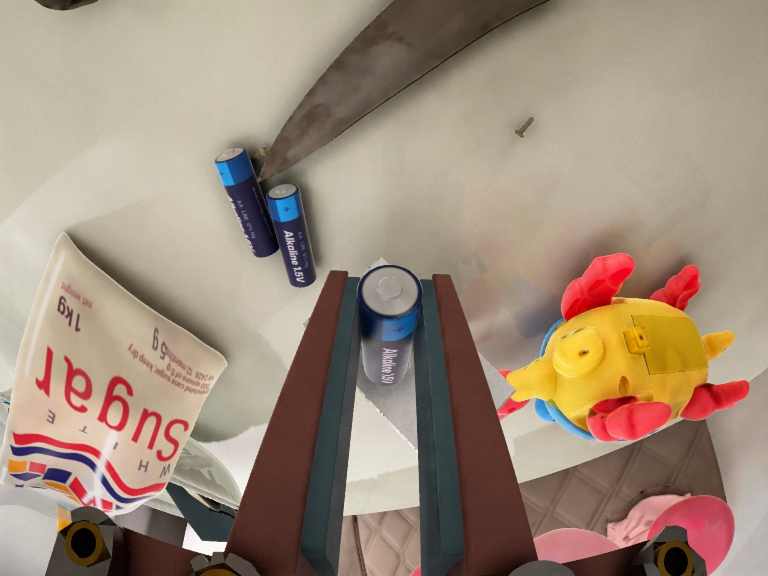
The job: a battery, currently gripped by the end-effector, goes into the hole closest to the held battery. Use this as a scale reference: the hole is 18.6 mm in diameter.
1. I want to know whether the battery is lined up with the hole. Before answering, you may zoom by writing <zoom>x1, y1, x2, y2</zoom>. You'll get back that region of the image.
<zoom>310, 280, 500, 470</zoom>
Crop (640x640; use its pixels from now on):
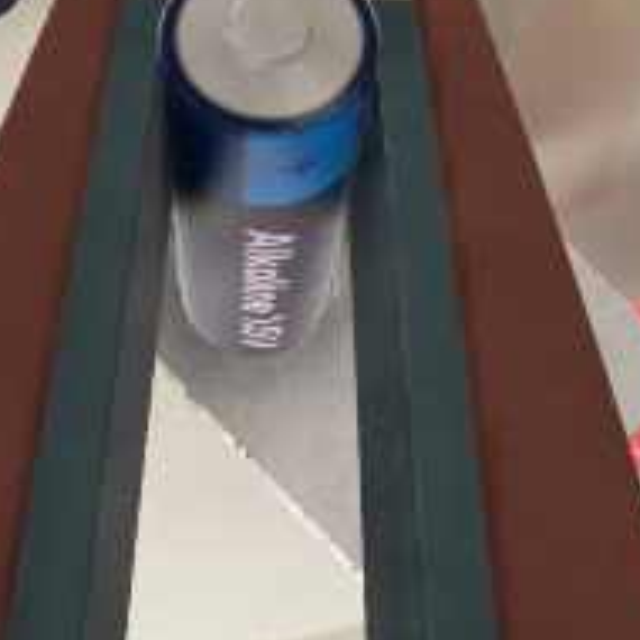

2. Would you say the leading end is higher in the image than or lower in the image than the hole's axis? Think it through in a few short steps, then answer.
Leading end at (253, 290), hole at (261, 244)
Gap along the axis ≈ 3.2 mm
Pushed straight in, it lands at (253, 295)
Its miss has a component of 51.1 px toward the bottom of the picture
Scale that way ≈ 9.72 px/mm
Offset = 51.1 / 9.72 = 5.3 mm
Answer: Lower

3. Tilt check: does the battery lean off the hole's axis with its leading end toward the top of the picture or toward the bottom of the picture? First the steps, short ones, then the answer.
Leading end at (253, 290)
50 mm back along its center line: (270, 24)
If it were straight, that would be at (256, 158)
The difference has a component of 137.5 px toward the top of the picture
At about 15.87 px/mm, that's 137.5 / 15.87 = 8.7 mm
Its rear end leans asin(8.7 / 50) = 10° that way, so its leading end points toward the bottom of the picture
Answer: Down

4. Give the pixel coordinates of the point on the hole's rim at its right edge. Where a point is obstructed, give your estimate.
(352, 243)

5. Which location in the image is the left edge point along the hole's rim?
(169, 244)

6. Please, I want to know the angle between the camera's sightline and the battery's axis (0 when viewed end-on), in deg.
19°

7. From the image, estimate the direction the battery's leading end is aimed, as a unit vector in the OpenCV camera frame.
[-0.02, 0.52, 0.86]

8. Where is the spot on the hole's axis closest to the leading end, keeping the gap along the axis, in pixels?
(261, 238)
